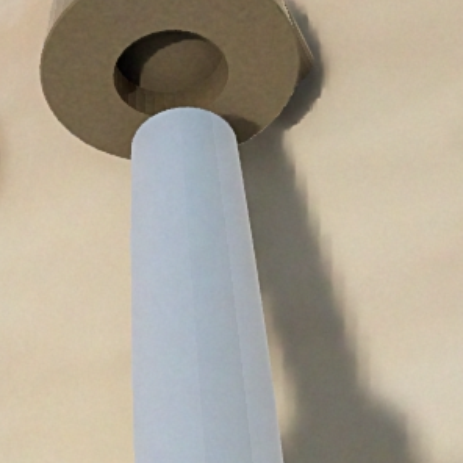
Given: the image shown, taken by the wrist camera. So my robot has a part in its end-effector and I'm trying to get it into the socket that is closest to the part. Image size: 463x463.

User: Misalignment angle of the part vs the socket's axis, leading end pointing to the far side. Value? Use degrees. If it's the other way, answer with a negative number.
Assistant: 4
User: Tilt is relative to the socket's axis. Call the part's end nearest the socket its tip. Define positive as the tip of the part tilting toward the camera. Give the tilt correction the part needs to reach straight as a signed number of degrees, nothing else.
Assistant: 4
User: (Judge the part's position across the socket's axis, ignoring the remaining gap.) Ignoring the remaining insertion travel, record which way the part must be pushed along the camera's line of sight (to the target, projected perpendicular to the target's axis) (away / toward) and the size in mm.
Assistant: Toward, 4.2 mm
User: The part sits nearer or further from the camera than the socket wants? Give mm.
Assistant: Further, 4.2 mm.
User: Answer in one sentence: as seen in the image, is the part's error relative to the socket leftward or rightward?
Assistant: Its error is rightward.
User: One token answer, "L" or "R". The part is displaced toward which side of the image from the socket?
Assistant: R
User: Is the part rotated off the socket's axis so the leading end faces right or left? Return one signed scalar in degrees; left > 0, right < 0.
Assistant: -1
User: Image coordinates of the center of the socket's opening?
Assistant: (171, 76)
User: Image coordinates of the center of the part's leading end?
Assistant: (184, 147)
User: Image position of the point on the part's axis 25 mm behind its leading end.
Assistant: (190, 222)
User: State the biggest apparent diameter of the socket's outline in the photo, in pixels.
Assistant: 115
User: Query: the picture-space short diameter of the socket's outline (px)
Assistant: 86
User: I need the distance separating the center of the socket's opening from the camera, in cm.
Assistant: 16.1 cm
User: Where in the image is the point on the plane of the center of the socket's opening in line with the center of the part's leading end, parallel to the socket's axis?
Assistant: (178, 87)
